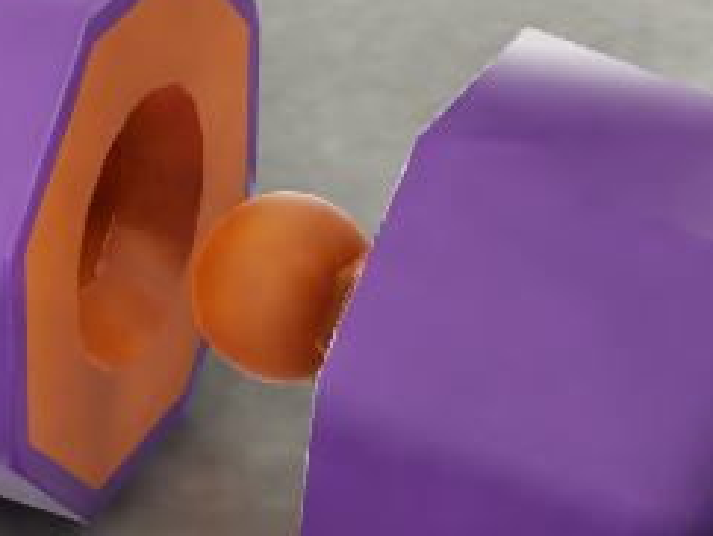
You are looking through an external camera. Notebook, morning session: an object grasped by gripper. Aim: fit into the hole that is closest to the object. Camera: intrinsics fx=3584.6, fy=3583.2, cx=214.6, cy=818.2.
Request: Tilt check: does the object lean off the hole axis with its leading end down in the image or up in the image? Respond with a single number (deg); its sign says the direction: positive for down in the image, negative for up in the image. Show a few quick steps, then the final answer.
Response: Leading end at (202, 259)
20 mm back along its center line: (513, 368)
If it were straight, that would be at (521, 343)
The difference has a component of 25.7 px down in the image
At about 17.76 px/mm, that's 25.7 / 17.76 = 1.4 mm
Its tail end leans asin(1.4 / 20) = 4° that way, so its leading end points up in the image
Answer: -4

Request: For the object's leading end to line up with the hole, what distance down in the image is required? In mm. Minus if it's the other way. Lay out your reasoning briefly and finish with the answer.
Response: Leading end at (202, 259), hole at (141, 227)
Gap along the axis ≈ 4.9 mm
Pushed straight in, it lands at (128, 239)
Its miss has a component of 14.6 px down in the image
Scale that way ≈ 17.09 px/mm
Offset = 14.6 / 17.09 = 0.9 mm
Answer: -0.9

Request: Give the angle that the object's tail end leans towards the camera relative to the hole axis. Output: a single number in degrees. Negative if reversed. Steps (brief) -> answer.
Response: If it were straight, the object would be seen about 69° from end-on
It's seen about 69° from end-on
Its tail end leans 69 - 69 = 0°
Answer: 0

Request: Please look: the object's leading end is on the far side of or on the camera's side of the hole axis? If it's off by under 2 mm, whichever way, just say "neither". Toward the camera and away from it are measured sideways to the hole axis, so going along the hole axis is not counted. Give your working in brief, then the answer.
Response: Leading end at (202, 259), hole at (141, 227)
Gap along the axis ≈ 4.9 mm
Pushed straight in, it lands at (128, 239)
Its miss has a component of 9.5 px towards the camera
Scale that way ≈ 6.26 px/mm
Offset = 9.5 / 6.26 = 1.5 mm
Answer: neither

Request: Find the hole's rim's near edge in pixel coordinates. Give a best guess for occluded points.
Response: (88, 213)

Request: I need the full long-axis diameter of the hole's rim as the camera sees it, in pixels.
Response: 281 px

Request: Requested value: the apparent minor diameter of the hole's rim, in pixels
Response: 102 px

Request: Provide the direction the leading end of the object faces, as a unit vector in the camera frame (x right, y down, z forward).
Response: [-0.88, -0.36, 0.30]
